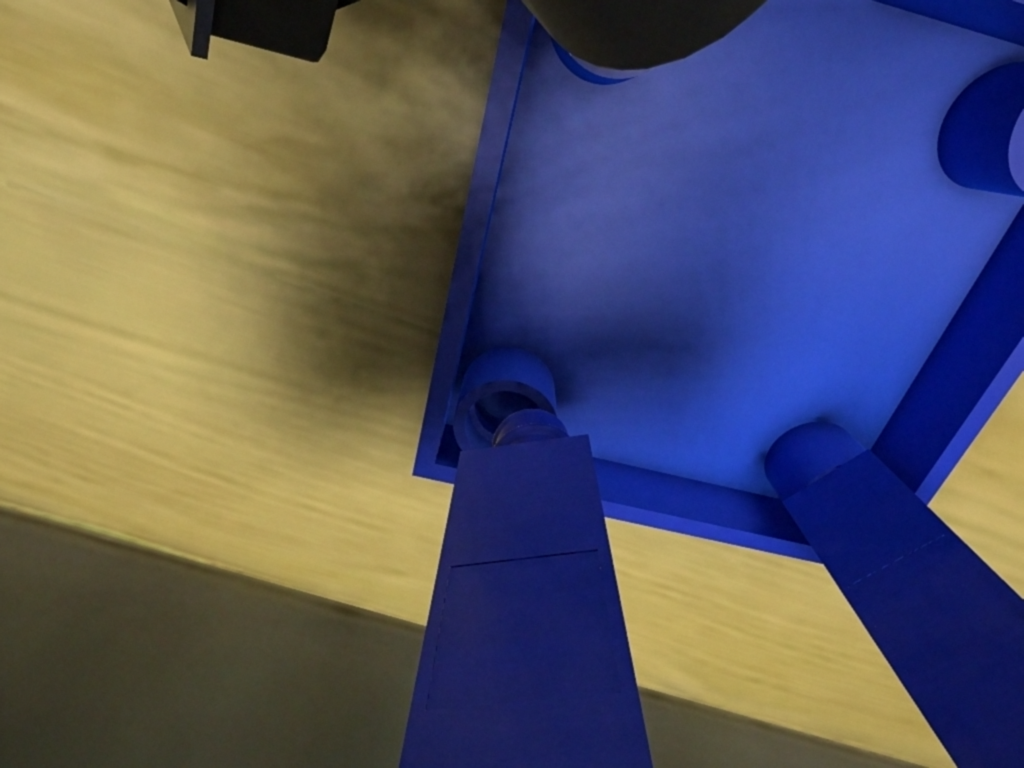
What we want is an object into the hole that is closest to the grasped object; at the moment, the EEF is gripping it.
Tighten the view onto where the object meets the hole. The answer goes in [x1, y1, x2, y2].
[280, 320, 680, 720]
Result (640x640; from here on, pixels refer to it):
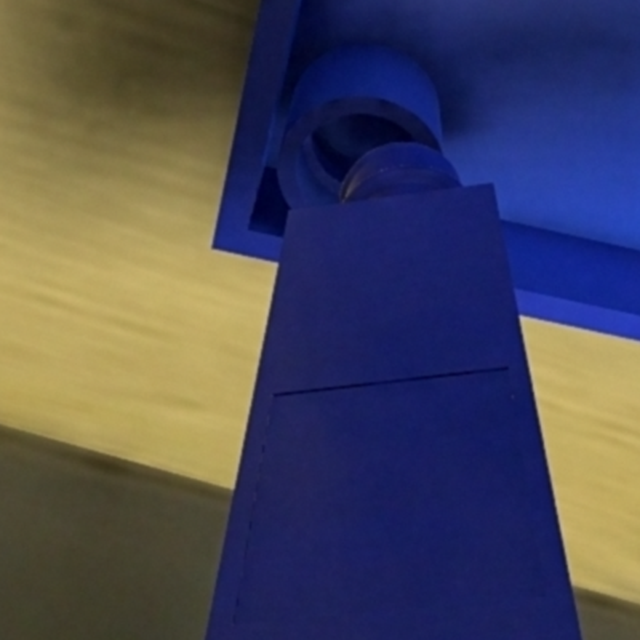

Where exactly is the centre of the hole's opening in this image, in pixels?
[360, 172]

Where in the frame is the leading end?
[403, 190]

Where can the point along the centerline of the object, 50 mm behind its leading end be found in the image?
[407, 403]

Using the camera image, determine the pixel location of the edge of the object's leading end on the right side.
[462, 192]

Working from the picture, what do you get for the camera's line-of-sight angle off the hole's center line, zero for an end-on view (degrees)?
30.1°

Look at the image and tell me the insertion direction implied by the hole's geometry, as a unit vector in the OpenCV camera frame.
[0.03, -0.43, 0.90]

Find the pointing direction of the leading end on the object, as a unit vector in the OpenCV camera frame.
[0.02, -0.44, 0.90]

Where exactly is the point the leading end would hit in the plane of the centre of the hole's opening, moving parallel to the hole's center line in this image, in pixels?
[402, 157]

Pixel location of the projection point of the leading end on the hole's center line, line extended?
[358, 205]

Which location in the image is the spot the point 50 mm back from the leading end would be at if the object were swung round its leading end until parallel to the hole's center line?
[405, 402]

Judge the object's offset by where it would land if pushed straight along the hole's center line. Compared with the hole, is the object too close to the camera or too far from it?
Too close
